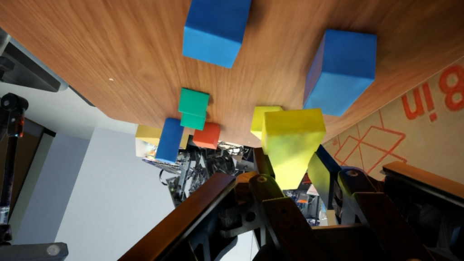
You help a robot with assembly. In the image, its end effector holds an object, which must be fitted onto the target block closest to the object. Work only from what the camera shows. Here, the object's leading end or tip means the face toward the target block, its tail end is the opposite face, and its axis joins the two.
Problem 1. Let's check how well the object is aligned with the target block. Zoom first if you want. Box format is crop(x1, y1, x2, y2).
crop(170, 1, 430, 261)
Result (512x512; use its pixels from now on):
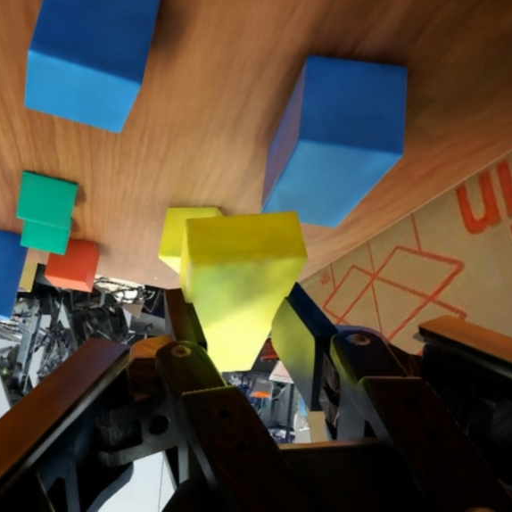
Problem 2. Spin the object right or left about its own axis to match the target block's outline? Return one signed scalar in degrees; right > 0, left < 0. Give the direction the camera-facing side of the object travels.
0
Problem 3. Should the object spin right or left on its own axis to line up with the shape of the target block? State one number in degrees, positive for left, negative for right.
0
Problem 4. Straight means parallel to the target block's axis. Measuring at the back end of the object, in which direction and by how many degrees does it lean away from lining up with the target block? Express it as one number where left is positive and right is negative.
-16°
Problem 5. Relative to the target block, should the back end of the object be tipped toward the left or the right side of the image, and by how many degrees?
Toward the left side, 16 degrees
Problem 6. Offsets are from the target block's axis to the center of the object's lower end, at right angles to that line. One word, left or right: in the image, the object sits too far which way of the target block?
left
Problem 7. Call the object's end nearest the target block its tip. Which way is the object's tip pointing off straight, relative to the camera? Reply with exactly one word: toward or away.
away
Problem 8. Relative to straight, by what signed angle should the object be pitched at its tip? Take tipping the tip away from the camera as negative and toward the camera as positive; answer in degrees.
+11°
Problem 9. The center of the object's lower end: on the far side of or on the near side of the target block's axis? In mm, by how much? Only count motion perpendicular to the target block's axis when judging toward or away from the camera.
5.4 mm to the far side
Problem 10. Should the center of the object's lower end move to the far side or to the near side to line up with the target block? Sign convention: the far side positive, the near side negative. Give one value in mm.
-5.4
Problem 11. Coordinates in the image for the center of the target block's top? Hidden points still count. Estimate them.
(319, 191)
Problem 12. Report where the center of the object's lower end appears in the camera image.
(221, 288)
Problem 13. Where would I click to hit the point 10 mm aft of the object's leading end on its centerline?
(225, 316)
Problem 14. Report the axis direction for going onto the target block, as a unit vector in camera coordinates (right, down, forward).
[0.19, -0.94, 0.27]
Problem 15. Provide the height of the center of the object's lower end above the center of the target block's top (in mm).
35.6
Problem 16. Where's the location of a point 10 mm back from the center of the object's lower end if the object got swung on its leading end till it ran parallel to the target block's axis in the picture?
(216, 318)
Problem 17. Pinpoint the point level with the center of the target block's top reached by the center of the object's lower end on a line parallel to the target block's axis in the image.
(235, 190)
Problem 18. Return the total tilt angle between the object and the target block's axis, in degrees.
19
